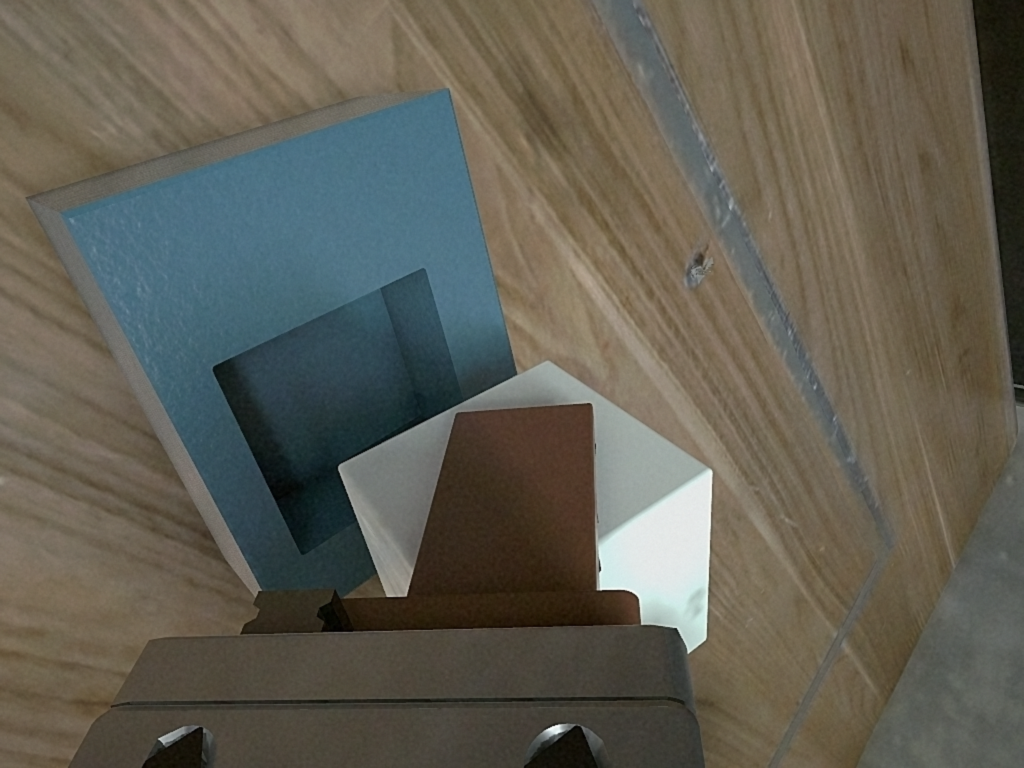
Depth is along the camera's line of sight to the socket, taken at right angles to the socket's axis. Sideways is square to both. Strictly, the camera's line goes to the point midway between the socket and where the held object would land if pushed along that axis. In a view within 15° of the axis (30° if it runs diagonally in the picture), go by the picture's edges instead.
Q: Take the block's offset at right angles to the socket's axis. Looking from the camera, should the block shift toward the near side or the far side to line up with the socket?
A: Near side

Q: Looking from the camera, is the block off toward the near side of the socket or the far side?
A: Far side

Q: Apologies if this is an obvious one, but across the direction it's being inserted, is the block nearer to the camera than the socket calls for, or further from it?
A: further

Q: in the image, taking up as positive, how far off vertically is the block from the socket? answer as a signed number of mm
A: -3.8 mm

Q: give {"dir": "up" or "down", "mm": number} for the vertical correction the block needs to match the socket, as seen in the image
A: {"dir": "up", "mm": 3.8}

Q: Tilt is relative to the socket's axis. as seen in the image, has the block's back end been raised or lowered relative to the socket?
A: it's been lowered.

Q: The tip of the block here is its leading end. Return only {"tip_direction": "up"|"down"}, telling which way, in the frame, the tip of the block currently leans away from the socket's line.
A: {"tip_direction": "up"}

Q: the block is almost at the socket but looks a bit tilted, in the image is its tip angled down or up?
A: its tip is angled up.
